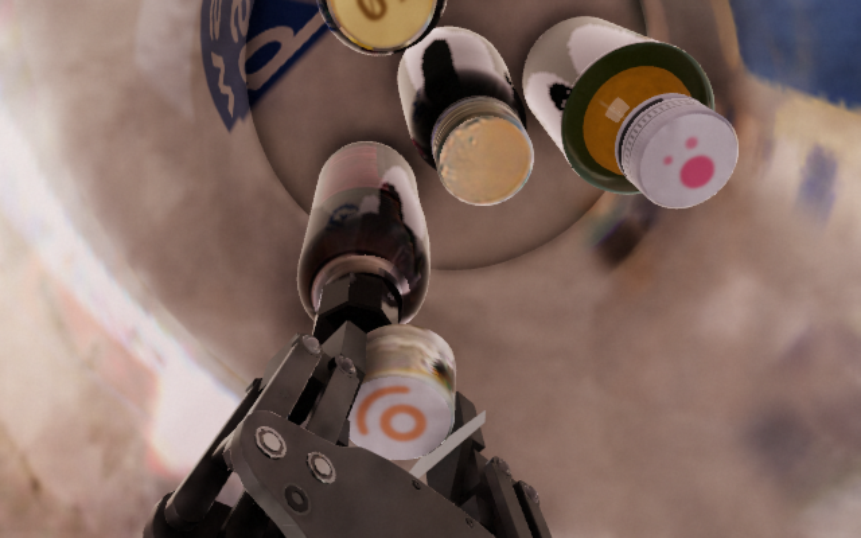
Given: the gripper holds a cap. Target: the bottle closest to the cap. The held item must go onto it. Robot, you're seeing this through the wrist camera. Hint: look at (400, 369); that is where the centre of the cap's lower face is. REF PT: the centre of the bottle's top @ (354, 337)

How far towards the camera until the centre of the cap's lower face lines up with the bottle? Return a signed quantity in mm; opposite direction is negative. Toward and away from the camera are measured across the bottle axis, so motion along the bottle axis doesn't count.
2
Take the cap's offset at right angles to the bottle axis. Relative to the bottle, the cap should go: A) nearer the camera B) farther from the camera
A
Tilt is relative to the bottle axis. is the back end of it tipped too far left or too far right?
left
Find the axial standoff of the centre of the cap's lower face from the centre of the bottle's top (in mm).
13 mm
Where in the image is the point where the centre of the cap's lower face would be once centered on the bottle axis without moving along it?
(352, 363)
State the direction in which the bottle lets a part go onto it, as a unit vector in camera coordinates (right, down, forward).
[-0.06, -0.48, 0.88]
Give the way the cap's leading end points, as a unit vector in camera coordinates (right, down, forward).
[0.00, -0.46, 0.89]
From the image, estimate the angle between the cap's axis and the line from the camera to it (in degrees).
37°
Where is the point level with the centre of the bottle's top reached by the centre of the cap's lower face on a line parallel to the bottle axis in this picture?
(400, 344)
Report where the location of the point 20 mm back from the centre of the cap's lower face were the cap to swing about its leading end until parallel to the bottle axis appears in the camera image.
(402, 417)
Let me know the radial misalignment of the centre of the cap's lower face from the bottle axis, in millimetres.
14 mm
